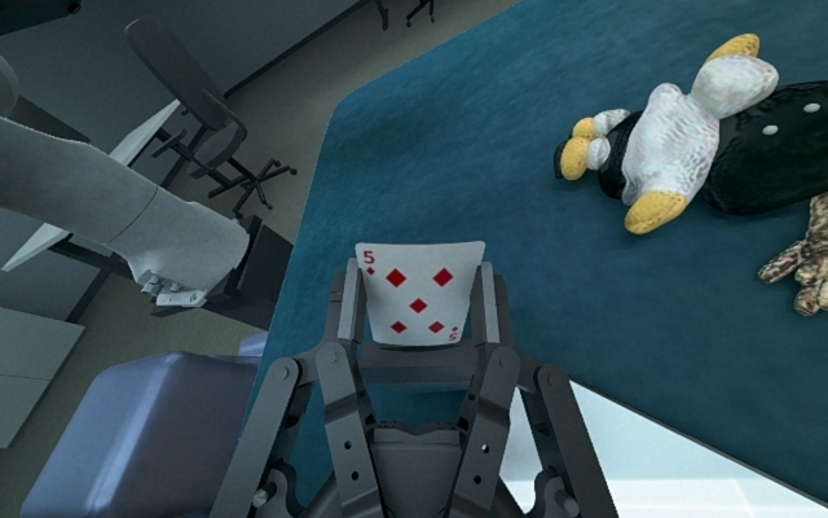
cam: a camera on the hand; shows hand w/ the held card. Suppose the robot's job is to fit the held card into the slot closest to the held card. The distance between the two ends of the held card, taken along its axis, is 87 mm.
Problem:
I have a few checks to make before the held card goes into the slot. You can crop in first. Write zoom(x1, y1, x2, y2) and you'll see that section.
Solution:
zoom(330, 210, 530, 410)
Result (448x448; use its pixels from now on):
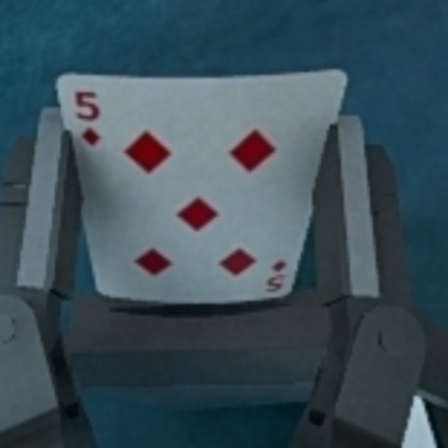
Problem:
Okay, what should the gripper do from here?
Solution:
Tilt the held card's tail end 4 degrees left, pivoting on its leading end. Move the held card 1 mm right and 2 mm to the far side. Then slide it straight in.
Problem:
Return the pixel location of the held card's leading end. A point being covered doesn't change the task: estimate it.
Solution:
(194, 298)
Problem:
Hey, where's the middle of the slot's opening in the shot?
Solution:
(200, 311)
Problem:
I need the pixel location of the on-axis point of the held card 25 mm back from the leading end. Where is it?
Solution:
(196, 252)
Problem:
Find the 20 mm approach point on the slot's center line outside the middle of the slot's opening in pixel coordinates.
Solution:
(196, 278)
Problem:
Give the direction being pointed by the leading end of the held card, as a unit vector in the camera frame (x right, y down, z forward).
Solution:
[-0.01, 0.70, 0.71]
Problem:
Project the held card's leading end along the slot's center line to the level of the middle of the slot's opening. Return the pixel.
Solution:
(196, 317)
